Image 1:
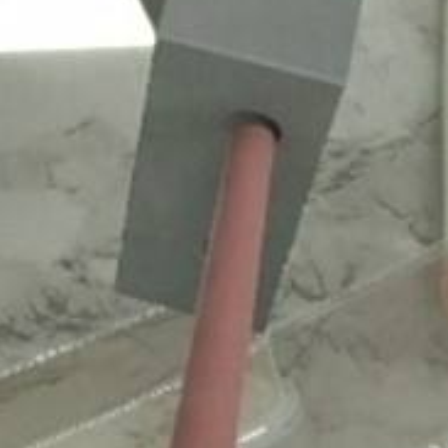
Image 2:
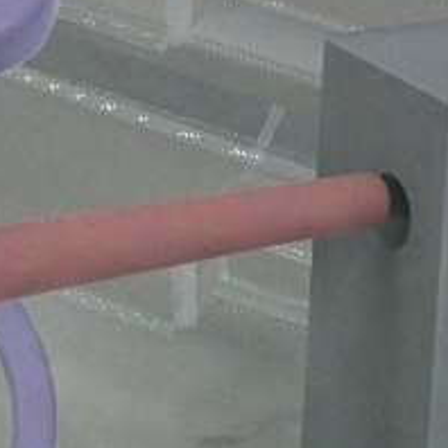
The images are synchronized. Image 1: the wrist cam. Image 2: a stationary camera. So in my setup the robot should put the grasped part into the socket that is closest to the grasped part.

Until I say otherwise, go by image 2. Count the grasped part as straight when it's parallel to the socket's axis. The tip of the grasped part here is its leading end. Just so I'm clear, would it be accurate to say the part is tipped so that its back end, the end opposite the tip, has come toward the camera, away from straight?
Yes
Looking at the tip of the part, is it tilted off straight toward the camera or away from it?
Away
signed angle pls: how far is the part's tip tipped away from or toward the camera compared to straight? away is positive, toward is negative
+3°
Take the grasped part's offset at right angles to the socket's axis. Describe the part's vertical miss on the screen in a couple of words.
Too far up
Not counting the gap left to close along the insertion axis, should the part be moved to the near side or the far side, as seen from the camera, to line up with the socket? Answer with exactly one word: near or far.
far
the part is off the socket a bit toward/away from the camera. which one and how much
toward, 0.8 mm
